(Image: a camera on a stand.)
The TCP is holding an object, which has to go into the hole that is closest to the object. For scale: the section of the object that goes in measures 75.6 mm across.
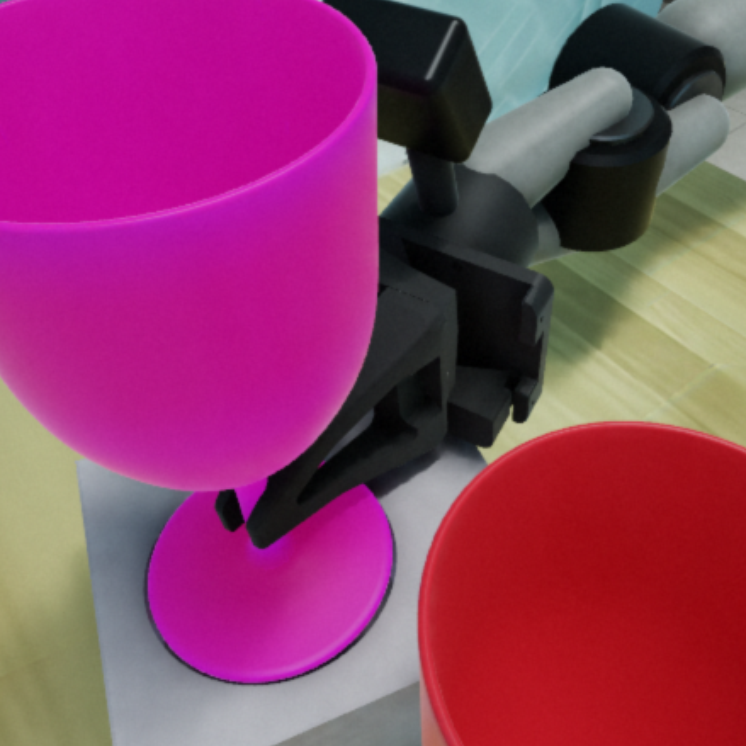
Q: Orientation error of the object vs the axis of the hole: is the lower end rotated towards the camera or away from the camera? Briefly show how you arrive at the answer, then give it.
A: If it were straight, the object would be seen about 32° from end-on
It's seen about 29° from end-on
Its rear end leans 32 - 29 = 3° towards the camera, so its lower end points away from the camera
Answer: away
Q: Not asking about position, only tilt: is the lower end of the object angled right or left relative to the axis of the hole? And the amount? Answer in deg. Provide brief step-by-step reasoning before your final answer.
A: Lower end at [273, 559]
50 mm back along its center line: [247, 470]
If it were straight, that would be at [255, 461]
The difference has a component of 9.5 px left
At about 3.79 px/mm, that's 9.5 / 3.79 = 2.5 mm
Its rear end leans asin(2.5 / 50) = 3° that way, so its lower end points right
Answer: 3 deg right
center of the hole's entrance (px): [273, 559]
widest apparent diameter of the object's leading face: 253 px
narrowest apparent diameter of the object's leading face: 213 px
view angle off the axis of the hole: 32 deg
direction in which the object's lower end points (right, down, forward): [-0.02, 0.71, 0.70]
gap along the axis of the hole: 2.8 mm
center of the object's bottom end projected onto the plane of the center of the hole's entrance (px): [274, 564]
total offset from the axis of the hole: 1.6 mm
